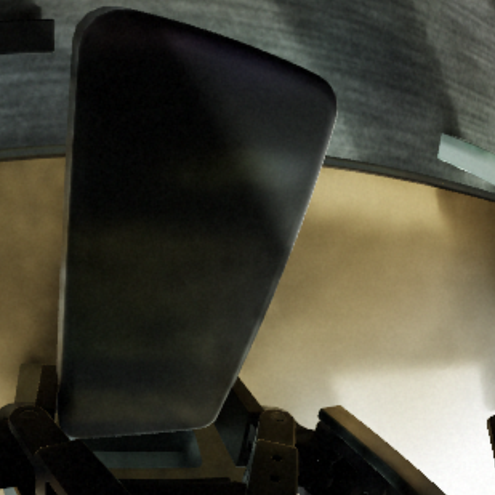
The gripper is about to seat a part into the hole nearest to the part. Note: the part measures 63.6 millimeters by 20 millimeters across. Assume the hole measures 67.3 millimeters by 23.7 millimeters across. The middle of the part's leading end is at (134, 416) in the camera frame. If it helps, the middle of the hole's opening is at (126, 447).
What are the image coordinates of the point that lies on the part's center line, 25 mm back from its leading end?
(144, 378)
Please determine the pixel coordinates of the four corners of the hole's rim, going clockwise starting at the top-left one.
(51, 425), (193, 427), (203, 467), (48, 466)
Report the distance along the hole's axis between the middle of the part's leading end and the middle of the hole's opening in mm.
20.6 mm
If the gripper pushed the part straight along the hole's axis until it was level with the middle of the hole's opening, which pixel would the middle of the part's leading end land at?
(128, 448)
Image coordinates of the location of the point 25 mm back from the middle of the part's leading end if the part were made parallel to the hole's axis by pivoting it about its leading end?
(143, 369)
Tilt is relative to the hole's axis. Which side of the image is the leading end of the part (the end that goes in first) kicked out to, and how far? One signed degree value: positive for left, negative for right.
2°
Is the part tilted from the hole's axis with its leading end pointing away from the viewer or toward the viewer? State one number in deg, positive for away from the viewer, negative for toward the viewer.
11
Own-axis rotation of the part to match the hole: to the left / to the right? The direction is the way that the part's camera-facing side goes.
left
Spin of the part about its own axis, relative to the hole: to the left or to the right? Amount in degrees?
5 degrees right
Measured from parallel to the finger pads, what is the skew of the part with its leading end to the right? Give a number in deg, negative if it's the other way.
0
